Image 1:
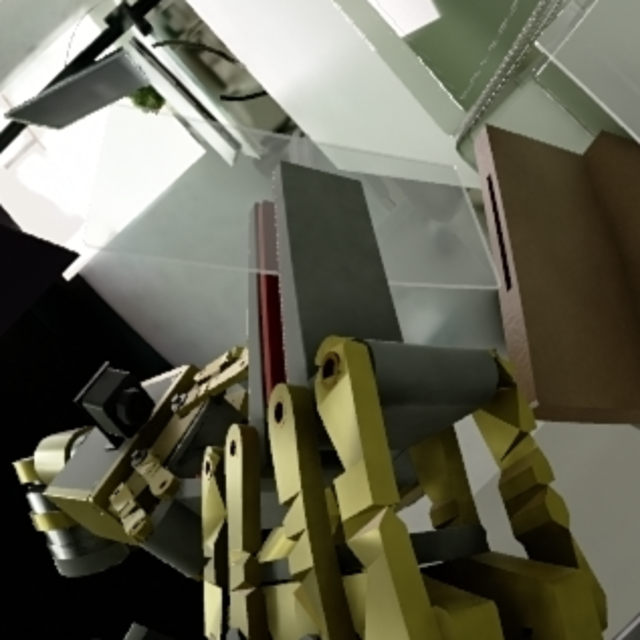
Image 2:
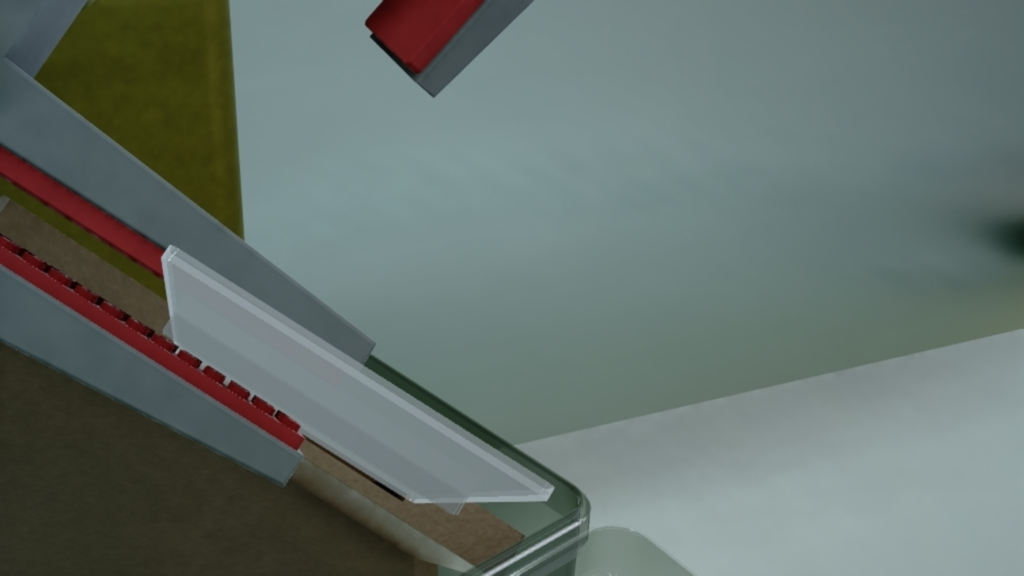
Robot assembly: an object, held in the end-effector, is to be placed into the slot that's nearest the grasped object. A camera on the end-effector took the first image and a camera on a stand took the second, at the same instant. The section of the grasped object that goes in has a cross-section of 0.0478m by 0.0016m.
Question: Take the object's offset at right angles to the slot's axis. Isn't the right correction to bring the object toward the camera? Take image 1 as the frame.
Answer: No

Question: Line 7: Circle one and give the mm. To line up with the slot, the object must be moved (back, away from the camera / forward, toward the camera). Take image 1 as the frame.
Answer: Back, away from the camera, 2 mm

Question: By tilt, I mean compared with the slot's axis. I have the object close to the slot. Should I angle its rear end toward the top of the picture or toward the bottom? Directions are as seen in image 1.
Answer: Top

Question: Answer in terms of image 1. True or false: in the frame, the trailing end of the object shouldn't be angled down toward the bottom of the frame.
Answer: True

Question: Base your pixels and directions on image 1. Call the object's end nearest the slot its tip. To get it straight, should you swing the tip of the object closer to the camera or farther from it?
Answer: closer
